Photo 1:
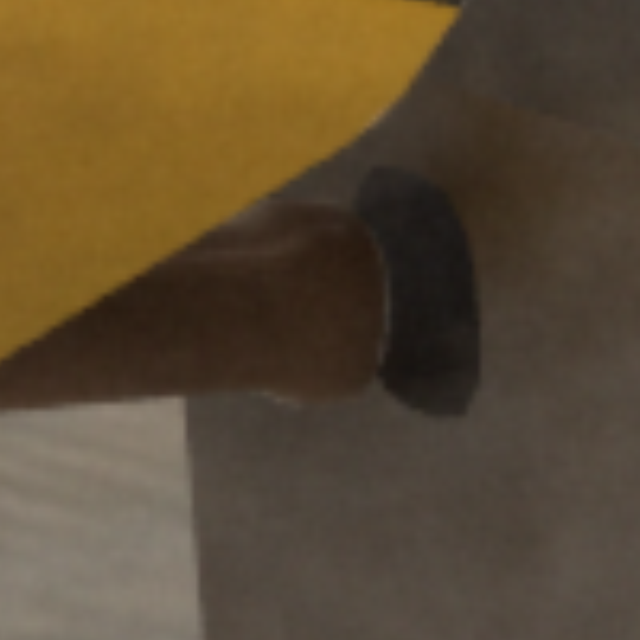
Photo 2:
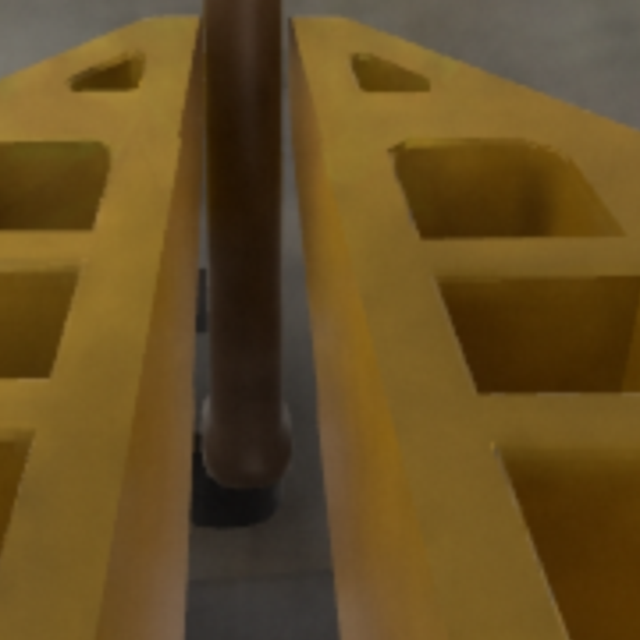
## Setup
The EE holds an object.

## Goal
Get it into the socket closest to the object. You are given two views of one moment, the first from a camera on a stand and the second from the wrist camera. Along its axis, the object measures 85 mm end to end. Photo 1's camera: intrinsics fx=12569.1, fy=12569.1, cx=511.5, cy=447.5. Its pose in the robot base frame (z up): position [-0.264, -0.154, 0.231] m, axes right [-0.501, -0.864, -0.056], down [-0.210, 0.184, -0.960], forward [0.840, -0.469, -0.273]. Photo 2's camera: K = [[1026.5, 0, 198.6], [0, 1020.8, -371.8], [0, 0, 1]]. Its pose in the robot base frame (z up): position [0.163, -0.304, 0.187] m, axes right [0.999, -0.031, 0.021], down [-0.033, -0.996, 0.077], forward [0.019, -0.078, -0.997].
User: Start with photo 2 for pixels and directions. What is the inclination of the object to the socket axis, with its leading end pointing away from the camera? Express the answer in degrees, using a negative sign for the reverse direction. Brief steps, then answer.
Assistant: Leading end at [246, 452]
30 mm back along its center line: [243, 163]
If it were straight, that would be at [237, 141]
The difference has a component of 20.6 px toward the camera
At about 6.67 px/mm, that's 20.6 / 6.67 = 3.1 mm
Its rear end leans asin(3.1 / 30) = 6° that way, so its leading end points away from the camera
Answer: 6

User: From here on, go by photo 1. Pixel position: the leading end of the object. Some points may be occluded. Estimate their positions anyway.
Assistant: [352, 297]

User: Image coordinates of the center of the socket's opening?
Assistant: [416, 292]

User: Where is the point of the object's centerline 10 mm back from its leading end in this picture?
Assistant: [133, 316]

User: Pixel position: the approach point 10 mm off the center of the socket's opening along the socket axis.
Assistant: [198, 337]

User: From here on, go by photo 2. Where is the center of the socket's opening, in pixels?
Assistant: [227, 475]

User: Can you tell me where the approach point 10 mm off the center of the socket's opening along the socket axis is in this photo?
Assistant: [224, 373]

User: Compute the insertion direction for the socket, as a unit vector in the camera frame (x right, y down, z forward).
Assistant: [0.03, 1.00, 0.08]

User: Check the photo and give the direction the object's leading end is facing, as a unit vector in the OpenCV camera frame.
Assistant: [0.02, 0.98, 0.18]

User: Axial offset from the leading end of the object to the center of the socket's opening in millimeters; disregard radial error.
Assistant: 1.9 mm

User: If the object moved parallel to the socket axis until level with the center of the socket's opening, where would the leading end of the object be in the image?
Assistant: [247, 472]

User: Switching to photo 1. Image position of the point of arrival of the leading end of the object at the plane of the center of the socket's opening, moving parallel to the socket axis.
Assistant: [394, 288]

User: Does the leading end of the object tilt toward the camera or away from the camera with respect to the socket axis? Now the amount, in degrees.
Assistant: Away, 1°
